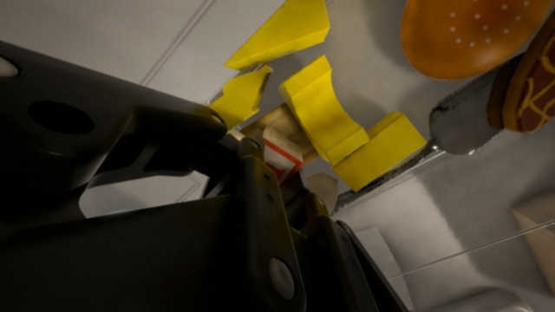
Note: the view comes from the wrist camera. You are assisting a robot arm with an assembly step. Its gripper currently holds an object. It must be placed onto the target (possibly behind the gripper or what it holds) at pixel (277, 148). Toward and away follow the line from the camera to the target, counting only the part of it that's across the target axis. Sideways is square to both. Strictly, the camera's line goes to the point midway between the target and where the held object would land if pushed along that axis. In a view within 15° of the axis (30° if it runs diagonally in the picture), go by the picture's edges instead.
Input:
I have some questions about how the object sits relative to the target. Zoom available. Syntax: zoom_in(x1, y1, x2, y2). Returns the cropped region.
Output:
zoom_in(180, 60, 360, 240)
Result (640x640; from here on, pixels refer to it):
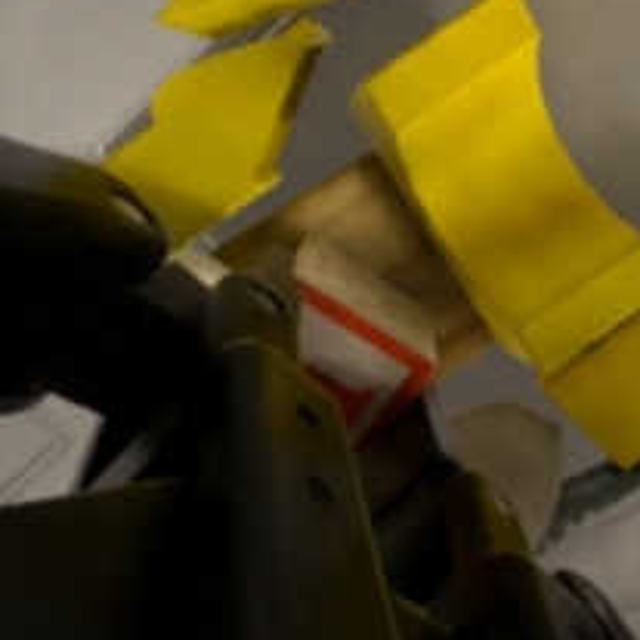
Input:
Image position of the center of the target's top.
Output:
(347, 315)
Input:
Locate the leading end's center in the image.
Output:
(332, 325)
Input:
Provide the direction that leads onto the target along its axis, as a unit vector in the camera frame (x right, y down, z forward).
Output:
[0.12, -0.36, 0.93]
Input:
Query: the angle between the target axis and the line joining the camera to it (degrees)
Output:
20
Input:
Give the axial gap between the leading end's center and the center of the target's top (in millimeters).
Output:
3.0
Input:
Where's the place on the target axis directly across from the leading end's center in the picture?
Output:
(346, 319)
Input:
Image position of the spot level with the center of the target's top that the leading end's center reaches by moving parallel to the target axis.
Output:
(334, 321)
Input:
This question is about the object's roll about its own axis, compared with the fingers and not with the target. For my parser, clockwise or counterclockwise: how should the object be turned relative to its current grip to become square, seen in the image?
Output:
clockwise
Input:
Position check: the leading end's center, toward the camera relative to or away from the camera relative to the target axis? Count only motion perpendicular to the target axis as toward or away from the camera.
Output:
Away
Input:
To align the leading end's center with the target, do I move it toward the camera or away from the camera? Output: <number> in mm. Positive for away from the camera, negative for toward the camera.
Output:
-2.6
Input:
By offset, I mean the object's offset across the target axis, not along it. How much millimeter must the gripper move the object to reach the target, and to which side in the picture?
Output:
2.3 mm to the right
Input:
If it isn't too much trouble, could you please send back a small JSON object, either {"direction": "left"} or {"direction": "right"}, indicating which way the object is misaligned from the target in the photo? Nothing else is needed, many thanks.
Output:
{"direction": "left"}
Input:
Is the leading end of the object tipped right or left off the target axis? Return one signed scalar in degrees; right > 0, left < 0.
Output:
-4
